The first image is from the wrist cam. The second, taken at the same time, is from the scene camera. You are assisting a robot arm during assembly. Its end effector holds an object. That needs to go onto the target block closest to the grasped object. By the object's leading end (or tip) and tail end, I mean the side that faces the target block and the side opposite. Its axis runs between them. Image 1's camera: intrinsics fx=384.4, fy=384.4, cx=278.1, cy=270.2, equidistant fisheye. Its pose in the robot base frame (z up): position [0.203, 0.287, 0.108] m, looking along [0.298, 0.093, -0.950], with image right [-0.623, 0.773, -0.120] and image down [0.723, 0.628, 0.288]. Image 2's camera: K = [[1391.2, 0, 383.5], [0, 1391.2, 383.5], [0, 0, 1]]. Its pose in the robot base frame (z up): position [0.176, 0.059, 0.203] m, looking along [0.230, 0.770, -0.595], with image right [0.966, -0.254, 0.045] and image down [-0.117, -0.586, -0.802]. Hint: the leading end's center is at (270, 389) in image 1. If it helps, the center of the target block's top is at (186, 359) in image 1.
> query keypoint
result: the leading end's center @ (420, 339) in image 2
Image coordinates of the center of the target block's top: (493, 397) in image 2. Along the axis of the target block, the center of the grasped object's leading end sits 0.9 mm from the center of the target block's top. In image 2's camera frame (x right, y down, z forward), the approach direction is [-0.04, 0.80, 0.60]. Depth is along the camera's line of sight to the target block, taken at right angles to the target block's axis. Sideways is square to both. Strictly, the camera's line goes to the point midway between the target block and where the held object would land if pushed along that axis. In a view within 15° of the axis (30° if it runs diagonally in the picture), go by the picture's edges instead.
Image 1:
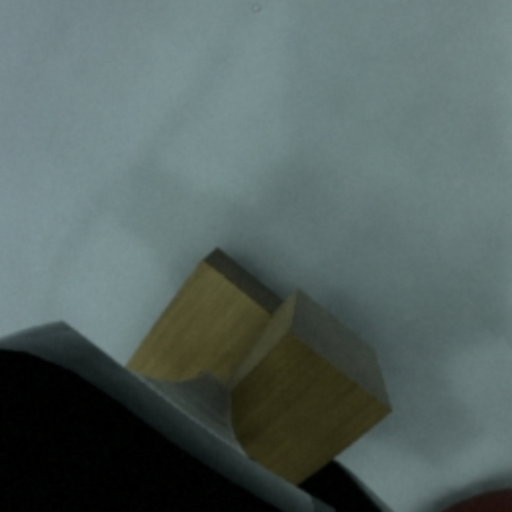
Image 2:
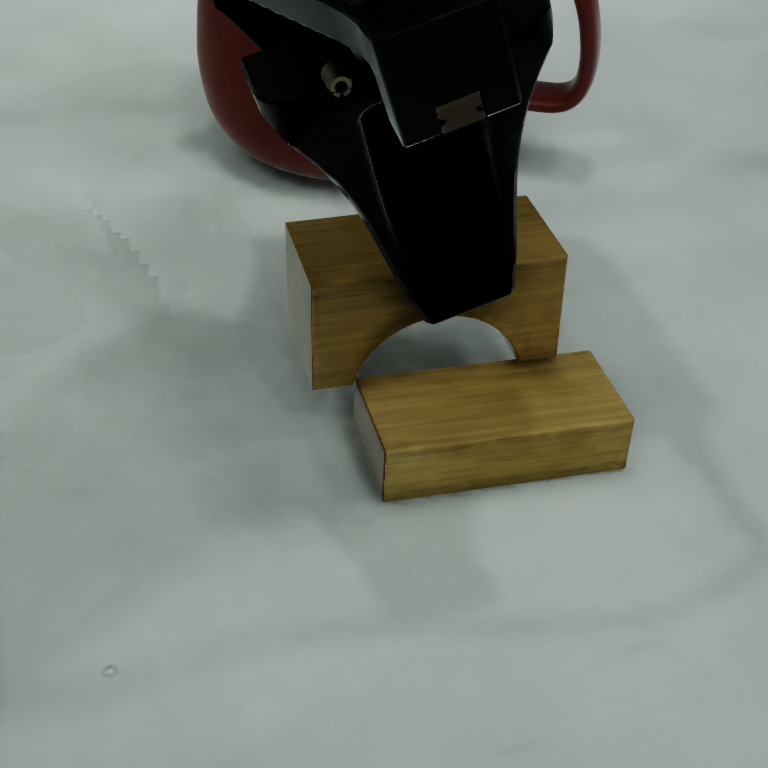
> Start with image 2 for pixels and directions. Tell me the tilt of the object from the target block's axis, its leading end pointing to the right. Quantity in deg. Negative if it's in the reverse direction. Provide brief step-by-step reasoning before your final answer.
Leading end at (420, 339)
10 mm back along its center line: (421, 303)
If it were straight, that would be at (422, 303)
The difference has a component of 1.0 px to the left
At about 4.3 px/mm, that's 1.0 / 4.3 = 0.2 mm
Its tail end leans asin(0.2 / 10) = 1° that way, so its leading end points to the right
=> 1

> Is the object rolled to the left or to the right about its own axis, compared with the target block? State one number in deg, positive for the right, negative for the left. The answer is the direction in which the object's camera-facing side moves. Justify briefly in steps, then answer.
Across its leading end, its midline runs from (299, 355) to (536, 323)
Matched to the target block, that would run from (299, 355) to (536, 323)
So it's rolled about 0°
=> 0

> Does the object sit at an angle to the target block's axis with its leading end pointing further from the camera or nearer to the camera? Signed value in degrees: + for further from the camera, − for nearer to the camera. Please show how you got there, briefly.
If it were straight, the object would be seen about 55° from end-on
It's seen about 55° from end-on
Its tail end leans 55 - 55 = 0°
=> 0

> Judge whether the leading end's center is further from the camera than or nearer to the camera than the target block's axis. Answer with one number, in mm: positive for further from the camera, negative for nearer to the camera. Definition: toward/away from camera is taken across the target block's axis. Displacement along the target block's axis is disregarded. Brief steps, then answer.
Image 2: leading end at (420, 339), target block at (493, 397)
Image 1: leading end at (270, 389), target block at (186, 359)
Let g be the gap along the axis, d the offset away from image 2's camera, and s the offset to the right in image 2
s ≈ -18.1 mm
In image 2 it looks 11.8 mm out along the axis: 0.8 g + 0.6 d + 0.02 s = 11.8
In image 1 it looks 25.0 mm across the axis (right is positive): 0.91 d - 0.42 s = 25.0
Solving: g = 0.9 mm, d = 19.1 mm
=> 19.1
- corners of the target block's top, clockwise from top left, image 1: (202, 256), (284, 323), (176, 435), (110, 385)
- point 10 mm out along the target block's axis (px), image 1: (174, 377)
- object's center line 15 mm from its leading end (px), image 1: (263, 420)
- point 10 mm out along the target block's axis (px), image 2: (497, 361)
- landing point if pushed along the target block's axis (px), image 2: (420, 342)
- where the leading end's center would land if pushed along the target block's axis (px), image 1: (271, 387)
